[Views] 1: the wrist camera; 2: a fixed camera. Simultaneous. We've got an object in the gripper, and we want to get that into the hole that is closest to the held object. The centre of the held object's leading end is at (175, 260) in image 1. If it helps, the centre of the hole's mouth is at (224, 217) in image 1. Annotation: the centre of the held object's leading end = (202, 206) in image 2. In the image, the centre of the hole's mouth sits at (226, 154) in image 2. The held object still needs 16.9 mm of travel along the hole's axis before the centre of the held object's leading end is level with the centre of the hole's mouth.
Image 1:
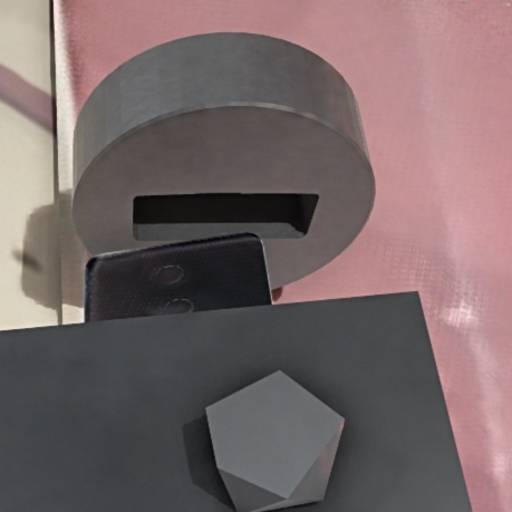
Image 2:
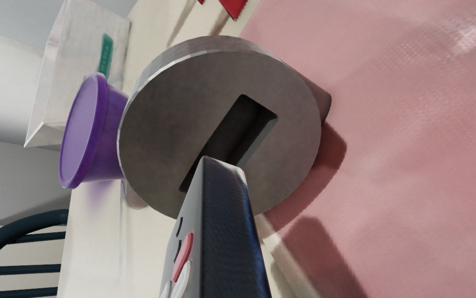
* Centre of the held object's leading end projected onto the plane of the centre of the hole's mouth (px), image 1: (172, 207)
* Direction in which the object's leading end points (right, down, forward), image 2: [-0.10, -0.49, 0.87]
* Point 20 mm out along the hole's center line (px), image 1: (230, 279)
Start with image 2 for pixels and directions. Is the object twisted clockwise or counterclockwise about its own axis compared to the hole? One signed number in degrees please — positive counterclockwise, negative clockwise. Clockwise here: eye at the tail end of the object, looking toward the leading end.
+11
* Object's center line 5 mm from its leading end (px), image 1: (176, 275)
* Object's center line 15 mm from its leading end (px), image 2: (202, 239)
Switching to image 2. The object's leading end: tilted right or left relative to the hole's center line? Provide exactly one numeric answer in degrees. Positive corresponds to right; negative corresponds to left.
+5
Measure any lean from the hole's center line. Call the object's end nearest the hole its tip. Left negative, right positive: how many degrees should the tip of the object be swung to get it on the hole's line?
-5°
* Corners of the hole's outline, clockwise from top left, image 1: (132, 193), (321, 191), (307, 238), (133, 241)
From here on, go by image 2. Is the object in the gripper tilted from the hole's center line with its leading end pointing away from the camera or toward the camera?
Away
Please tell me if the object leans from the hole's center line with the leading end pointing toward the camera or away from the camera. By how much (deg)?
Away, 4 deg
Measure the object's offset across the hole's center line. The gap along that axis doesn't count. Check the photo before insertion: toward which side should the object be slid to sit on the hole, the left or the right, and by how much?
The right, 12.2 mm
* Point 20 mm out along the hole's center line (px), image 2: (235, 187)
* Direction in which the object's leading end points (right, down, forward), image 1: [-0.07, -0.81, 0.58]
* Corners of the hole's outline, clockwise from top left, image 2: (239, 91), (281, 115), (215, 203), (175, 190)
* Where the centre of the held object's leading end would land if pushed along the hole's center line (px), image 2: (199, 176)
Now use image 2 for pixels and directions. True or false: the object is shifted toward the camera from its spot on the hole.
False
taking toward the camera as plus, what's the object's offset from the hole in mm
-8.0 mm
